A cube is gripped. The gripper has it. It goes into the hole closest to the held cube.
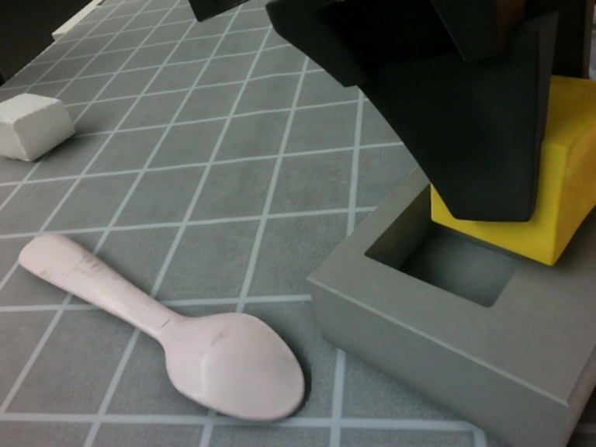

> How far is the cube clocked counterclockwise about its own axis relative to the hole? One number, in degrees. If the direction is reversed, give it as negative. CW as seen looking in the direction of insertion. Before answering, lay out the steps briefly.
Across its leading end, its midline runs from [460, 192] to [579, 232]
Matched to the hole, that would run from [459, 194] to [580, 230]
So it's rolled about 3° clockwise
Final answer: -3

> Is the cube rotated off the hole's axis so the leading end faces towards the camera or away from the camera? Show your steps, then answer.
If it were straight, the cube would be seen about 50° from end-on
It's seen about 53° from end-on
Its back end leans 53 - 50 = 3° away from the camera, so its leading end points towards the camera
Final answer: Towards

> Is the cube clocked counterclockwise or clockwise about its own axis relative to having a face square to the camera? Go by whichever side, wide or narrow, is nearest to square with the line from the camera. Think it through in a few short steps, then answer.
Across its leading end, its midline runs from [460, 192] to [579, 232]
Square to the camera, that would run from [453, 205] to [584, 217]
So it's rolled about 22° clockwise
Final answer: Clockwise

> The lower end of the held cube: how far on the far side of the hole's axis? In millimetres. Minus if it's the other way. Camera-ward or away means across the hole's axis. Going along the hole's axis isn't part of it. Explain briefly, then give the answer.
Leading end at [515, 211], hole at [455, 237]
Gap along the axis ≈ 4.3 mm
Pushed straight in, it lands at [515, 222]
Its miss has a component of 17.1 px away from the camera
Scale that way ≈ 2.28 px/mm
Offset = 17.1 / 2.28 = 7.5 mm
Final answer: 7.5
